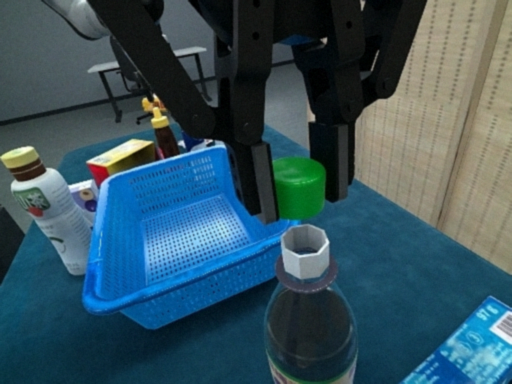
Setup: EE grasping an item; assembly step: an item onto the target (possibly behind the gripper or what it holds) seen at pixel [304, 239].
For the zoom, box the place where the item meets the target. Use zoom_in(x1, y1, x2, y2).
zoom_in(240, 140, 370, 270)
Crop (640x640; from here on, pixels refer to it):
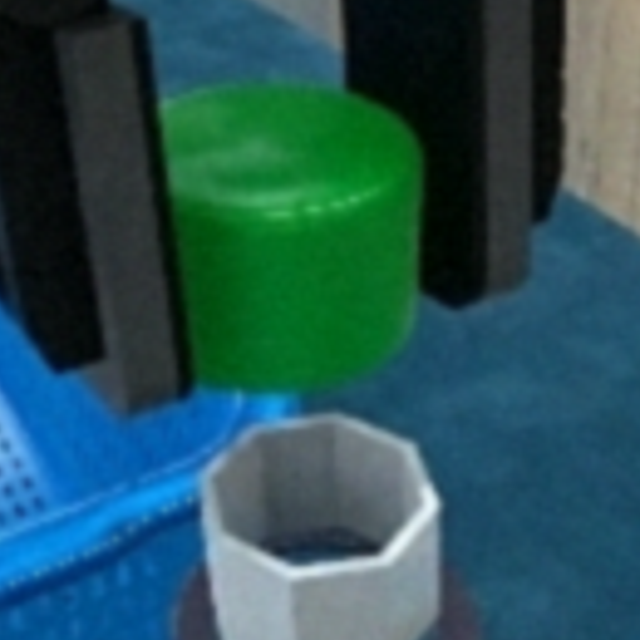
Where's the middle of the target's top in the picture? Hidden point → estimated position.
[315, 489]
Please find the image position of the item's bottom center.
[263, 305]
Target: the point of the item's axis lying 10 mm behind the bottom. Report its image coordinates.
[261, 222]
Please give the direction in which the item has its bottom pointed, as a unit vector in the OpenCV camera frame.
[0.08, 0.86, 0.51]
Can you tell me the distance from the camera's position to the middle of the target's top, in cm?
14.7 cm
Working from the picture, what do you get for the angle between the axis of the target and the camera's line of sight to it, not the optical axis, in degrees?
46.9
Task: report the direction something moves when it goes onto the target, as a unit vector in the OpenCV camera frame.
[0.14, 0.83, 0.54]
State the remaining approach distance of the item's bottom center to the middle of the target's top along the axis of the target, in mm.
17.5 mm
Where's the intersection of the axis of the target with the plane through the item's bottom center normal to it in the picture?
[307, 357]
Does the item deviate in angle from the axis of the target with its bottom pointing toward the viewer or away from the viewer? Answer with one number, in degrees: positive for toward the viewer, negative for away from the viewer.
2.4
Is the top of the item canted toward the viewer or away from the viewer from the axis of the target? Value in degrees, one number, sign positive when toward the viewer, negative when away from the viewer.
-2.4
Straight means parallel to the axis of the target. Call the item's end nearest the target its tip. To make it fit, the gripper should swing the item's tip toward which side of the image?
Right
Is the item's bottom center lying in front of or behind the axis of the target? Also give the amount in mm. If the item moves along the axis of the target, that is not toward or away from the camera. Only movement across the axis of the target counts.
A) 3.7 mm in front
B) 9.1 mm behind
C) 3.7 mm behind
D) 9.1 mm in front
B
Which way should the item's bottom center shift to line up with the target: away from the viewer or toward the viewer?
toward
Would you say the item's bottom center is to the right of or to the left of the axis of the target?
left
